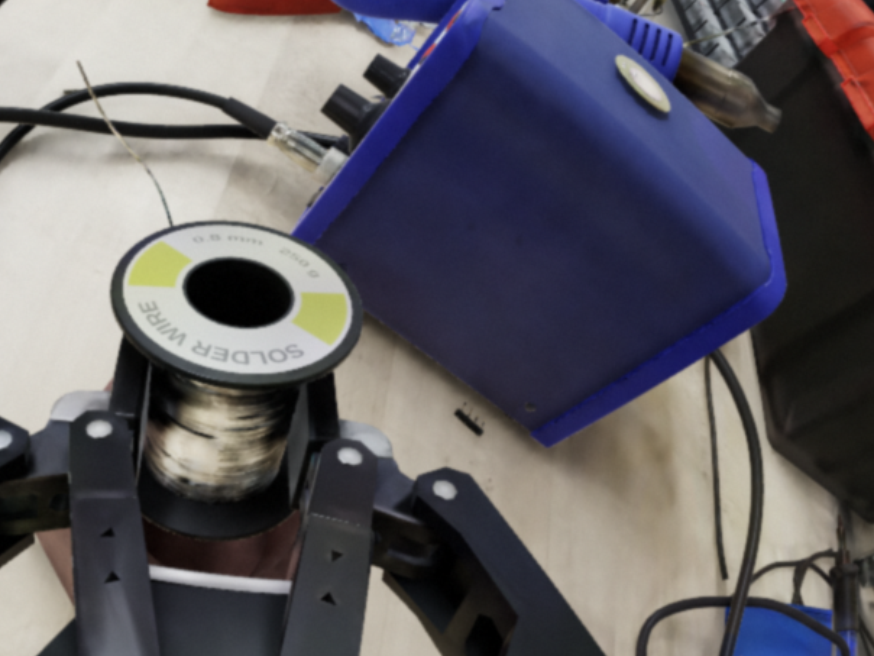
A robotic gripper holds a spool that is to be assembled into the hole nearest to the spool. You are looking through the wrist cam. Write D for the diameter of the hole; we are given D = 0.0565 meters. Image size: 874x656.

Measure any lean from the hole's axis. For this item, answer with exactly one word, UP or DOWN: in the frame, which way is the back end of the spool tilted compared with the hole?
UP

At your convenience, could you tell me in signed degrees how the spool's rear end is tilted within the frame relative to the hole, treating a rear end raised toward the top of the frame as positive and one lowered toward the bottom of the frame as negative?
+16.5°

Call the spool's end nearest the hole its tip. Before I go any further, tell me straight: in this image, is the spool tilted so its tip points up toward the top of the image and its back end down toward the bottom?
No

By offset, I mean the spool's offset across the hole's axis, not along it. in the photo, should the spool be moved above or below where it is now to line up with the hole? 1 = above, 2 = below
2

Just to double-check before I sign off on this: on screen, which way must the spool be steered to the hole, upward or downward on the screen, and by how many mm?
Downward, 3.6 mm

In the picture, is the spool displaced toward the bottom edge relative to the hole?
No

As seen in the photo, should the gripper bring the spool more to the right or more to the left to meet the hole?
It should bring it more to the right.

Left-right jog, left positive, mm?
-4.9 mm

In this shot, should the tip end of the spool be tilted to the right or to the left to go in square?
It should be tilted to the left.
